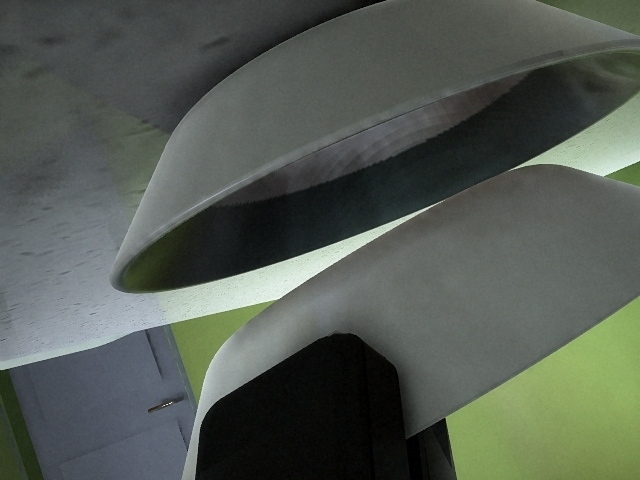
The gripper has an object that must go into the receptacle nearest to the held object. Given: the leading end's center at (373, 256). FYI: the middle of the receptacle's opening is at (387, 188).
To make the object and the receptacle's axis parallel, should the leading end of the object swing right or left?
right
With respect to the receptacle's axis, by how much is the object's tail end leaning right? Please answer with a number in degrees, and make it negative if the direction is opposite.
9
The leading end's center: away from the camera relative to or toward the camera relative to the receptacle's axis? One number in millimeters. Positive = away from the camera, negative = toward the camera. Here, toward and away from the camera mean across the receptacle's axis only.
-5.1
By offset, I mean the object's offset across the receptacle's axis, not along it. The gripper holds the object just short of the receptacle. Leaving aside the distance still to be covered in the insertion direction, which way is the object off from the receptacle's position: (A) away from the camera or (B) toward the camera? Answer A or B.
B
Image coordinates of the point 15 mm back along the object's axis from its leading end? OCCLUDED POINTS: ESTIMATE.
(424, 341)
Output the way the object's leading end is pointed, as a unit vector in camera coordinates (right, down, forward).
[-0.50, -0.86, 0.13]
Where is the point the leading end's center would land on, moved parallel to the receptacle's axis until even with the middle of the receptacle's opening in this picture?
(350, 198)
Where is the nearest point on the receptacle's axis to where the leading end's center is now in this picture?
(409, 244)
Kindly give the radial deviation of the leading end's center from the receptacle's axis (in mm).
7.8
